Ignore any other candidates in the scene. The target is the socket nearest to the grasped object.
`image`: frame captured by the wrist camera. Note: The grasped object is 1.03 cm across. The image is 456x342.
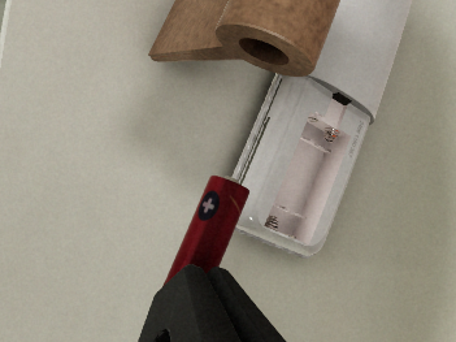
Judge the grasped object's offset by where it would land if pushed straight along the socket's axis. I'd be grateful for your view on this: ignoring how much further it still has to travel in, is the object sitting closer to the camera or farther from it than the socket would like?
closer

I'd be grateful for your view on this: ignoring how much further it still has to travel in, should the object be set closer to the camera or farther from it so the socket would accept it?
farther

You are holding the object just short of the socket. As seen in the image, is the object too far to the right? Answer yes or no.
Yes

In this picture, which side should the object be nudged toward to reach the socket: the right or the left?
It should be nudged toward the left.

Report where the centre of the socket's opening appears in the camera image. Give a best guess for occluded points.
(263, 51)

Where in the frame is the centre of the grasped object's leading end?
(232, 178)

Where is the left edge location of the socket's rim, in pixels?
(238, 41)

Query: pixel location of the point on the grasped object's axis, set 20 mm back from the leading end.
(199, 256)

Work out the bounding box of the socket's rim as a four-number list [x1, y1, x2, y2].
[238, 38, 289, 64]

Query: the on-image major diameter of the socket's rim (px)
54 px

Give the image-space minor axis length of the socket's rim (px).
18 px

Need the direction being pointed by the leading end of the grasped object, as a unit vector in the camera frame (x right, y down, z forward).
[0.38, -0.86, 0.33]

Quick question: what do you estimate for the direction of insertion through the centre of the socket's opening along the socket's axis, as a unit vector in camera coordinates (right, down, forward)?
[0.39, -0.87, 0.31]

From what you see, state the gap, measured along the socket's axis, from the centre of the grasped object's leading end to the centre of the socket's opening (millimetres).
33 mm

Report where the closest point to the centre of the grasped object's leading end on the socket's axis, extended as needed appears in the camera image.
(212, 170)

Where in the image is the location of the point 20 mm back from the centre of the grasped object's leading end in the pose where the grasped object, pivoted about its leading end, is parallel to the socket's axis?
(198, 255)

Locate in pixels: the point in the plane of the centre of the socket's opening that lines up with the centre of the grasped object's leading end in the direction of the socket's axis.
(283, 57)
